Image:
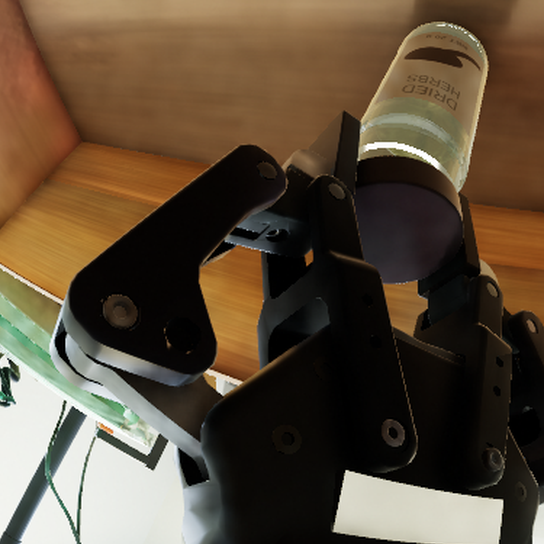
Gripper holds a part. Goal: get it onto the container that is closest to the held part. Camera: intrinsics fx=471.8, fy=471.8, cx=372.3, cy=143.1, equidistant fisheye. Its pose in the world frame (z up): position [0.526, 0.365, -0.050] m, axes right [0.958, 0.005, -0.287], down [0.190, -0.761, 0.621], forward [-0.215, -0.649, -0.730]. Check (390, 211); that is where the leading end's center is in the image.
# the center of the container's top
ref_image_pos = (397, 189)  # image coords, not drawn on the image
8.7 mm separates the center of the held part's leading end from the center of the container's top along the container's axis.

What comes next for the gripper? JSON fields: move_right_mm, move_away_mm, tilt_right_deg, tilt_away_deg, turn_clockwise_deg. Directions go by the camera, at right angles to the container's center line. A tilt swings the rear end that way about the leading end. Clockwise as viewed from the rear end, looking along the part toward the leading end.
{"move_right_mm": -0.2, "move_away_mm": -1.5, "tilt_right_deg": -14, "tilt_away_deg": 9, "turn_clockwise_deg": 0}
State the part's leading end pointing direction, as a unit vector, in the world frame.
[-0.26, -0.10, -0.96]
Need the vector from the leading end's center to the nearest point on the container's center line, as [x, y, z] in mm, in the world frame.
[0.1, 1.5, 0.0]
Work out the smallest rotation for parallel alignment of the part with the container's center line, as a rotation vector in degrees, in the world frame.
[6, -15, 0]
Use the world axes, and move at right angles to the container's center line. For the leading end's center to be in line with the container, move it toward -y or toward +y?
+y
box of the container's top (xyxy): [341, 142, 456, 229]
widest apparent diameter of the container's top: 117 px
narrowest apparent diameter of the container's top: 80 px
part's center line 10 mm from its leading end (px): (390, 234)
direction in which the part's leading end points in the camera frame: [0.03, -0.57, 0.82]
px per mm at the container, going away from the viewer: 2.1
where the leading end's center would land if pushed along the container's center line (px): (396, 192)
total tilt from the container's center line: 16 degrees
